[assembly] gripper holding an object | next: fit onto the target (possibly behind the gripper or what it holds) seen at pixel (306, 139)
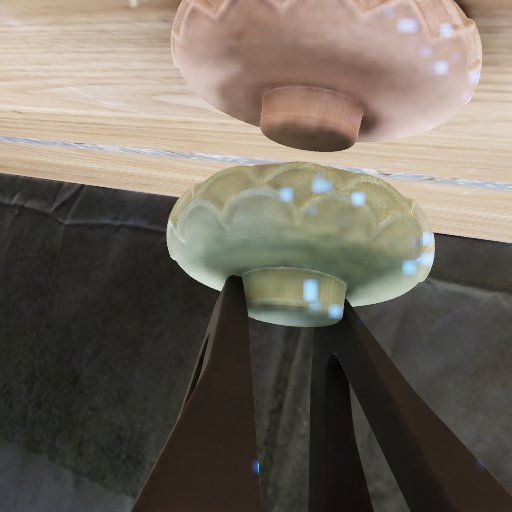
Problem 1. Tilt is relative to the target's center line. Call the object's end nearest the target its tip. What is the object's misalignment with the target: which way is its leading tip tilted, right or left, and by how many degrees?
Left, 4.3 degrees

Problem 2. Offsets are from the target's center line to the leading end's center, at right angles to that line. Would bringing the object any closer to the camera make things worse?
No

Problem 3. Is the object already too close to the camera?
No

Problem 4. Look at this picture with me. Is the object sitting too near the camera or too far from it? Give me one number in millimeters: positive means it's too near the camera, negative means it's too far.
-2.3 mm

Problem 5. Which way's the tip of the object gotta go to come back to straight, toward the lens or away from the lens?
Toward

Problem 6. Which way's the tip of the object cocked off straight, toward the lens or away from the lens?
Away

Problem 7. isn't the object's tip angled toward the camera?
no

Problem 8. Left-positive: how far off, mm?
-1.6 mm
